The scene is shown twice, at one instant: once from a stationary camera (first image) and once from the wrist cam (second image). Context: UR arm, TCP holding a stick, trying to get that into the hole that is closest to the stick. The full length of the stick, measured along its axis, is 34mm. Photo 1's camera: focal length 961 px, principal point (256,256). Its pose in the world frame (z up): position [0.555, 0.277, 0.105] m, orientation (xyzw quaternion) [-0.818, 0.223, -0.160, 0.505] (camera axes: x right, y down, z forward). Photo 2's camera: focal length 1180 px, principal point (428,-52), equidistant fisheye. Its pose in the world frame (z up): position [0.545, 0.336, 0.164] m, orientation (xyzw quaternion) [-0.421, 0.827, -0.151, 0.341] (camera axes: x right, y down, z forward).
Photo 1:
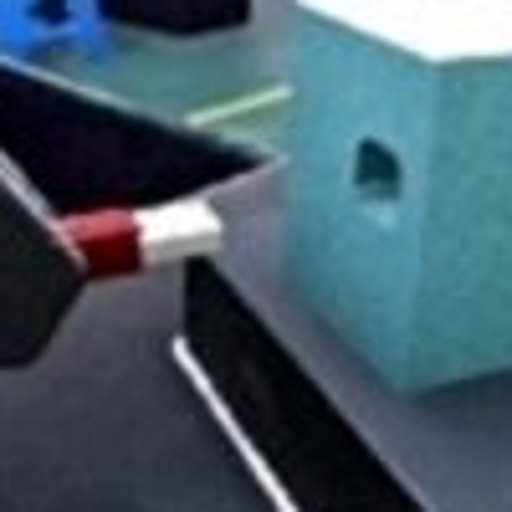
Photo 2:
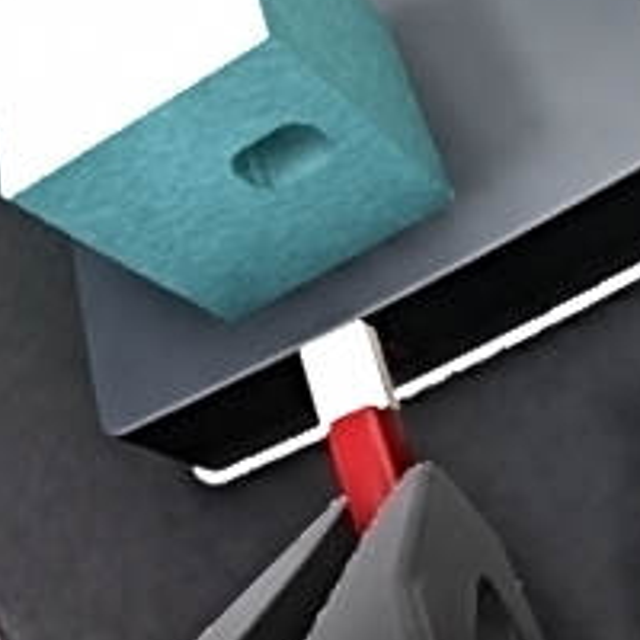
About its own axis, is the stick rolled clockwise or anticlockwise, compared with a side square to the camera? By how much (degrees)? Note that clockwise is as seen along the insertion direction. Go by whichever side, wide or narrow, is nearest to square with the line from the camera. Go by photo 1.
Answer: Can't tell exactly from this view: somewhere between 38 deg clockwise and 1 deg anticlockwise. A closer look or another angle would help.

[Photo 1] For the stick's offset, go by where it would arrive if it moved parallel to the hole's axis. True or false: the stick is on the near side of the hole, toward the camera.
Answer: False

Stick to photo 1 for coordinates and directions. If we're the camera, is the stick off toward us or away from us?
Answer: away from us

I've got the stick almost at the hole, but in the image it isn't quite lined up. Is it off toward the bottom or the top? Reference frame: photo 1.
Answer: bottom

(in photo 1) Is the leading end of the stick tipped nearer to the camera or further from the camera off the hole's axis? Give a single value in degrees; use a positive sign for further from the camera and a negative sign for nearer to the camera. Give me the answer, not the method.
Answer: -3

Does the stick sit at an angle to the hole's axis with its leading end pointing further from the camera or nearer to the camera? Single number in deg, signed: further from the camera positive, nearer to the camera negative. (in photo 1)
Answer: -3

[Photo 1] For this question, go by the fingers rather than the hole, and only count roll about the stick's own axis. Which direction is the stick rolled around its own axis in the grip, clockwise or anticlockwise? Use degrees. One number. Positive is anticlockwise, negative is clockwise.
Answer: 0
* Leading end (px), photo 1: (211,226)
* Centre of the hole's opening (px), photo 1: (377,182)
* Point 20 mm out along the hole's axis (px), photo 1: (242,201)
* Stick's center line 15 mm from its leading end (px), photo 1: (98,246)
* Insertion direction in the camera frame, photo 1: [0.91, -0.15, 0.38]
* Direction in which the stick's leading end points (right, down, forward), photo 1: [0.93, -0.18, 0.33]
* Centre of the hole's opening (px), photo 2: (283,157)
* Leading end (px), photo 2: (337,338)
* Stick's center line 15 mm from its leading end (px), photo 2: (374,458)
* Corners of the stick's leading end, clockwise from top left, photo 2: (299,348), (359,319), (375,327), (316,355)
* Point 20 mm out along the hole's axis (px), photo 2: (325,296)
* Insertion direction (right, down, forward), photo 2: [-0.30, -0.67, 0.68]
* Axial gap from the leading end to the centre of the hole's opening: 23 mm
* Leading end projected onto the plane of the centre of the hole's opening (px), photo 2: (288,175)
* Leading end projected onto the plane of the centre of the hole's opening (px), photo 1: (368,202)

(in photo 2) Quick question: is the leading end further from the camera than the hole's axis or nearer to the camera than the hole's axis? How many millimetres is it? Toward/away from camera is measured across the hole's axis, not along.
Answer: Further, 4 mm

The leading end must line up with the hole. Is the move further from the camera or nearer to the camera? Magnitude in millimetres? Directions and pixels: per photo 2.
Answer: Nearer, 4 mm
